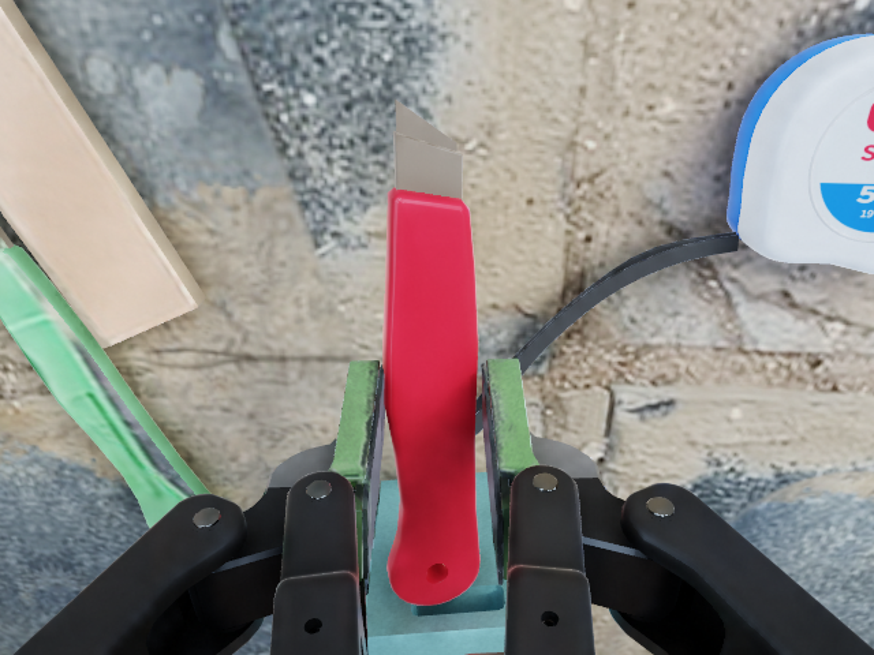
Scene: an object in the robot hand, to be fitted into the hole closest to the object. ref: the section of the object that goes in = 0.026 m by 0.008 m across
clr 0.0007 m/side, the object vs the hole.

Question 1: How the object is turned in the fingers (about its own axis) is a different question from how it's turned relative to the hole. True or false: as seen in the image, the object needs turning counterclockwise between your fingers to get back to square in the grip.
False

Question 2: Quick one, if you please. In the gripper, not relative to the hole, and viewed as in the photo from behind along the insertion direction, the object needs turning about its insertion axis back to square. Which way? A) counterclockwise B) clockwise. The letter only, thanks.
B

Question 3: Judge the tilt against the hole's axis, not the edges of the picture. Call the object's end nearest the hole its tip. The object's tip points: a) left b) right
a

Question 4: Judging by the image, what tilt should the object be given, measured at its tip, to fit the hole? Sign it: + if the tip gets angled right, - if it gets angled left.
5.0°

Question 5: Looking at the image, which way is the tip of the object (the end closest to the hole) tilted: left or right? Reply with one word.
left

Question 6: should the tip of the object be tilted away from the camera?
no

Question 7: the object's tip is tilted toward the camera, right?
no

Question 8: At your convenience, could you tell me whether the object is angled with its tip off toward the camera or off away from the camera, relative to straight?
Away

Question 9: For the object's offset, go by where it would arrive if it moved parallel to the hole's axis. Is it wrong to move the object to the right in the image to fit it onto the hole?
No

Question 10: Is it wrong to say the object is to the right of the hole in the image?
Yes

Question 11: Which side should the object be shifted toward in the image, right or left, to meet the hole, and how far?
Right, 7 mm

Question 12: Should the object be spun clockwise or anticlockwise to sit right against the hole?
clockwise
